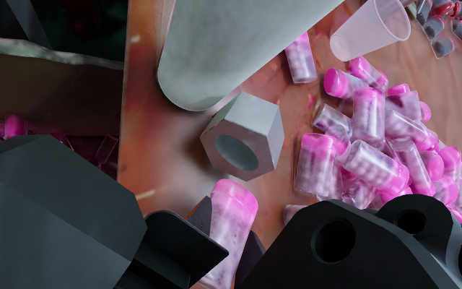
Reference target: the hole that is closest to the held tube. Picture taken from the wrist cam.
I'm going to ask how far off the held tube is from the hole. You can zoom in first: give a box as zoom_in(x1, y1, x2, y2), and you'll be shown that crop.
zoom_in(100, 59, 330, 289)
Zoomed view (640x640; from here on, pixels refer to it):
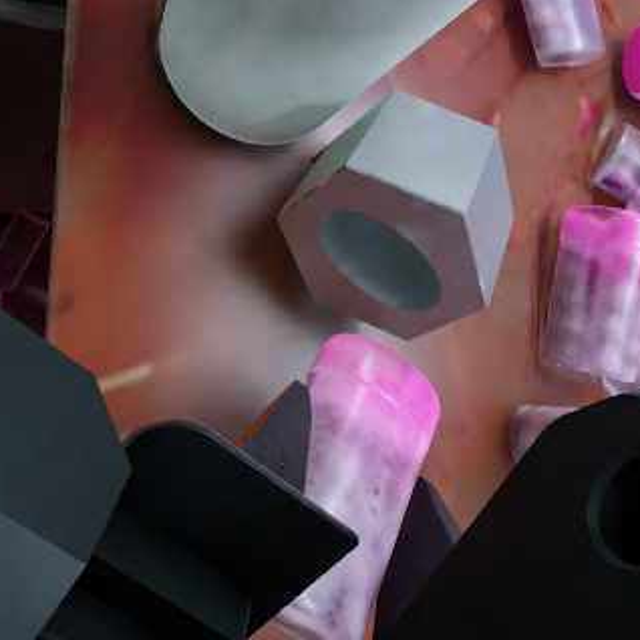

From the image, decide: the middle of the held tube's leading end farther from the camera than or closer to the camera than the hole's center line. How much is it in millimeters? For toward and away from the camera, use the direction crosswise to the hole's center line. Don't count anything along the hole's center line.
farther, 15.9 mm

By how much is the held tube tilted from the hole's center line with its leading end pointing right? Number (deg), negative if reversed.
0.1

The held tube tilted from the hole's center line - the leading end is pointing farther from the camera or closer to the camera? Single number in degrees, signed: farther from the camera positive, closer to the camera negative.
-2.7

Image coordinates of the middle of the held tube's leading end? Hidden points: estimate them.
x=386, y=368

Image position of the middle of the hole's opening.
x=379, y=262

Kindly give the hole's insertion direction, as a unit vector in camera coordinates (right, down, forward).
[0.34, -0.62, 0.70]

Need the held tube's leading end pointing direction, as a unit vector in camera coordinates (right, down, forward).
[0.35, -0.65, 0.67]

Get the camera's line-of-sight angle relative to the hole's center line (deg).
46.7°

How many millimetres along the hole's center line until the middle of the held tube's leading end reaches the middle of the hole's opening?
19.3 mm

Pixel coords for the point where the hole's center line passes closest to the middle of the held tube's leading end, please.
x=354, y=312

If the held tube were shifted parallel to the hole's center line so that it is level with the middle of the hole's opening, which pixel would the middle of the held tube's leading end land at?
x=407, y=317
